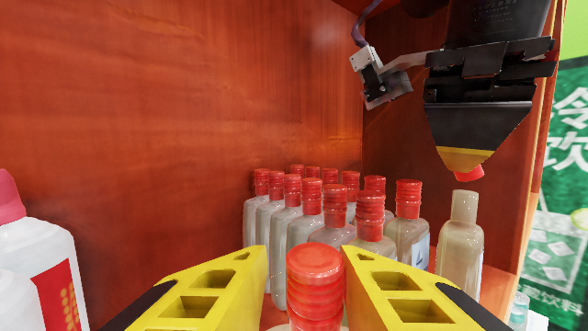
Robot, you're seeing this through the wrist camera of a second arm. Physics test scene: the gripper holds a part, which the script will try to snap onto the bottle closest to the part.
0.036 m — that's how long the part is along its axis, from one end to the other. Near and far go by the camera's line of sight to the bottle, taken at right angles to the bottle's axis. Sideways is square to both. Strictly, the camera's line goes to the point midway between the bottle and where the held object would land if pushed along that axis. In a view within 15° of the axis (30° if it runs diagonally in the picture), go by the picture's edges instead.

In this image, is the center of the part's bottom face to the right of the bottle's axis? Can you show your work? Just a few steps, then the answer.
Lower end at (470,177), bottle at (465,192)
Gap along the axis ≈ 12.8 mm
Pushed straight on, it lands at (469,190)
Its miss has a component of 3.5 px to the right
Scale that way ≈ 1.4 px/mm
Offset = 3.5 / 1.4 = 2.5 mm
Final answer: Yes

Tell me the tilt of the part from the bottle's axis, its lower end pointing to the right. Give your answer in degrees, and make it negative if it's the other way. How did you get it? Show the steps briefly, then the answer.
Lower end at (470,177)
10 mm back along its center line: (466,167)
If it were straight, that would be at (471,166)
The difference has a component of 5.1 px to the left
At about 1.4 px/mm, that's 5.1 / 1.4 = 3.6 mm
Its upper end leans asin(3.6 / 10) = 21° that way, so its lower end points to the right
Final answer: 21
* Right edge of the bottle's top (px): (478,193)
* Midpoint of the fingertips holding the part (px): (458,167)
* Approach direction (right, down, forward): [0.02, 0.99, 0.14]
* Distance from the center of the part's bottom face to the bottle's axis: 10.6 mm
